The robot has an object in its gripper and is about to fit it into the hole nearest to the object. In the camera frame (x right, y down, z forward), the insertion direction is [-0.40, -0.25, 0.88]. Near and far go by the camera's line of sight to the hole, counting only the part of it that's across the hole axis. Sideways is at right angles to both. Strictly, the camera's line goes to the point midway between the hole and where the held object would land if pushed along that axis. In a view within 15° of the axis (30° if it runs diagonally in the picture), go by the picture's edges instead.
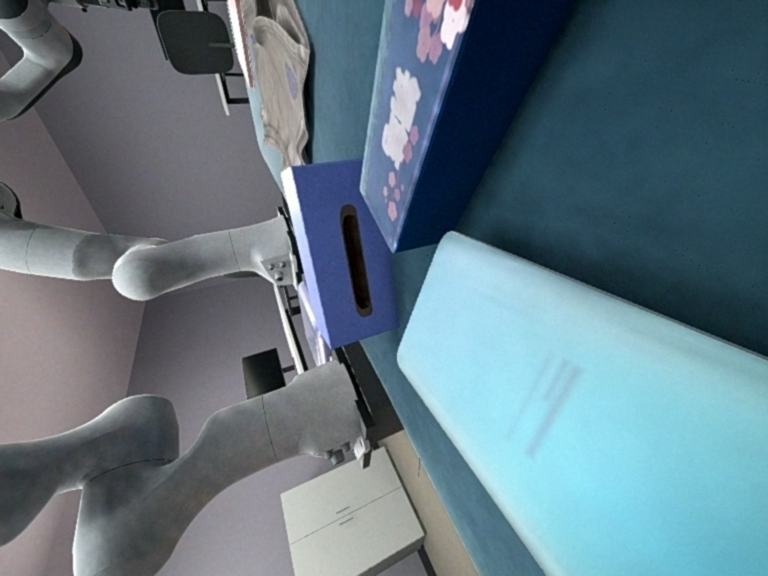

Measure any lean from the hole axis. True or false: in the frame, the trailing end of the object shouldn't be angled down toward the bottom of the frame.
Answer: True

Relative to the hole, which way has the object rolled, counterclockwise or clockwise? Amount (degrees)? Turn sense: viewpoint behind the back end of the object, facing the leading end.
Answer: clockwise, 25.4 degrees

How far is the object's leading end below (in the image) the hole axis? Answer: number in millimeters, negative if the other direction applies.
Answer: 0.0
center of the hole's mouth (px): [356, 264]
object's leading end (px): [420, 299]
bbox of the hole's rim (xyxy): [343, 215, 370, 308]
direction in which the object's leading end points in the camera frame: [-0.38, -0.37, 0.84]
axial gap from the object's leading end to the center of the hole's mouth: 101.6 mm
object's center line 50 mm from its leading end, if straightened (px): [492, 338]
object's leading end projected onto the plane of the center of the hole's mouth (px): [354, 263]
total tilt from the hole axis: 7.7 degrees
